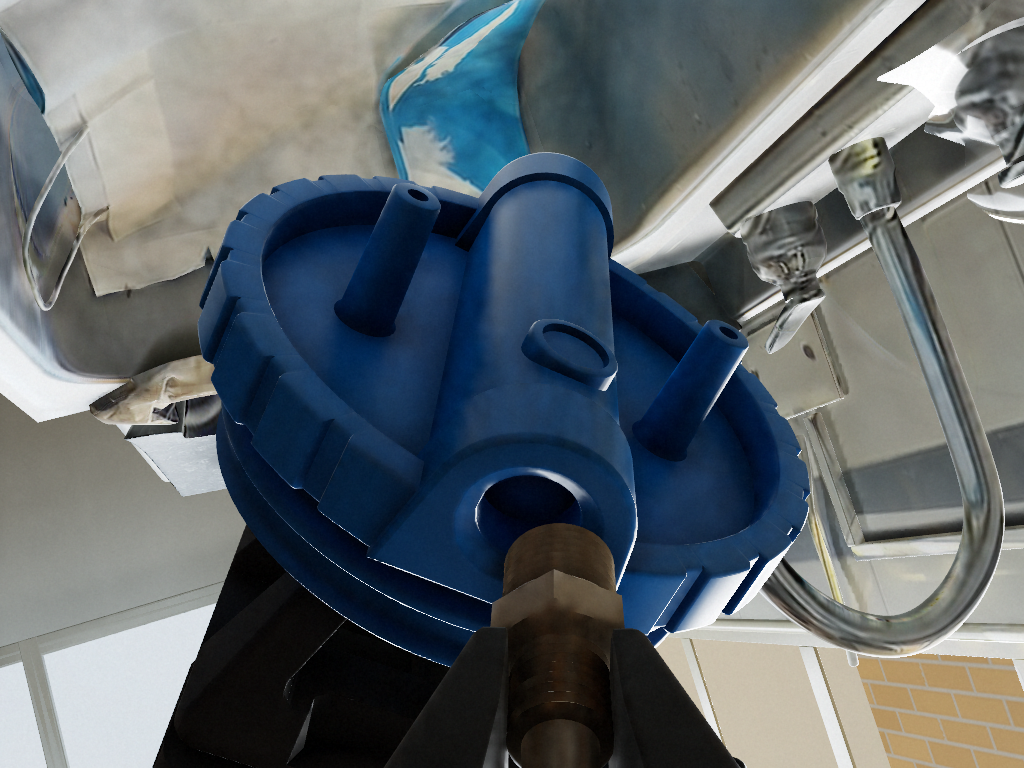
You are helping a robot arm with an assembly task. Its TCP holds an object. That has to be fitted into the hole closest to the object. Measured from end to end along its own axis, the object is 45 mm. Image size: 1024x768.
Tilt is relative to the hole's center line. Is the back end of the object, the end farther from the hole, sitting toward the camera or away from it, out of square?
Toward the camera
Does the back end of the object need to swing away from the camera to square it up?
Yes
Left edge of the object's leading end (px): [504, 563]
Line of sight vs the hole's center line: 38°
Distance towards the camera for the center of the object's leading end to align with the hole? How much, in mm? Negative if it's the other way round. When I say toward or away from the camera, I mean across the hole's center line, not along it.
0
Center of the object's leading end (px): [559, 565]
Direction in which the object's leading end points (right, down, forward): [0.03, -0.47, 0.88]
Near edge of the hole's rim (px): [529, 472]
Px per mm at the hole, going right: 7.8
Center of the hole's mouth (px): [527, 528]
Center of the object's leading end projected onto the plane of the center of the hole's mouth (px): [559, 528]
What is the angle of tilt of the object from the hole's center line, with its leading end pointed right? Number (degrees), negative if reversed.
-1
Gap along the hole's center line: 7 mm
